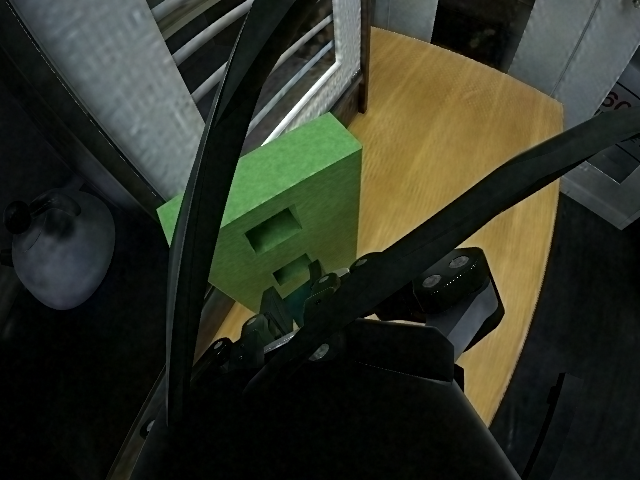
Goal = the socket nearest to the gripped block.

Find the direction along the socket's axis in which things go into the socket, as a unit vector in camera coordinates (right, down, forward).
[-0.53, -0.76, 0.38]
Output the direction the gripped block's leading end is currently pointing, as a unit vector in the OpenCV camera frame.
[-0.53, -0.76, 0.37]
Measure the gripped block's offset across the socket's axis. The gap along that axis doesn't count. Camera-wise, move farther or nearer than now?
Farther
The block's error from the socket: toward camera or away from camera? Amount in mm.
Toward camera, 8.6 mm.
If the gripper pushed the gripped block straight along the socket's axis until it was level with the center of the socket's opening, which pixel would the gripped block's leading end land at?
(291,265)
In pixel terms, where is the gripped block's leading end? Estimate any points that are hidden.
(306,289)
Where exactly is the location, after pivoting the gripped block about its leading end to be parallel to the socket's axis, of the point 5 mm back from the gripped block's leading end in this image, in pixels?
(310,296)
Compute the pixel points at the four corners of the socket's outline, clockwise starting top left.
(270,274), (309,250), (313,265), (279,286)
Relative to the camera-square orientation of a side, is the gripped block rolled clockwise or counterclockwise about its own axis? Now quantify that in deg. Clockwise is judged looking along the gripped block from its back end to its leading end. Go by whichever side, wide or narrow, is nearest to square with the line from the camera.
Counterclockwise, 15.3°
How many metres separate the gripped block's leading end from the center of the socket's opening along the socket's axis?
0.0184 m
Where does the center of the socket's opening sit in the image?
(293,269)
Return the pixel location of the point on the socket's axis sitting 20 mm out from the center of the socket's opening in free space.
(309,294)
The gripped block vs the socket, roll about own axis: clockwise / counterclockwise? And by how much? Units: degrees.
Counterclockwise, 17.0°
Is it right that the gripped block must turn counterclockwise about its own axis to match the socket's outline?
No
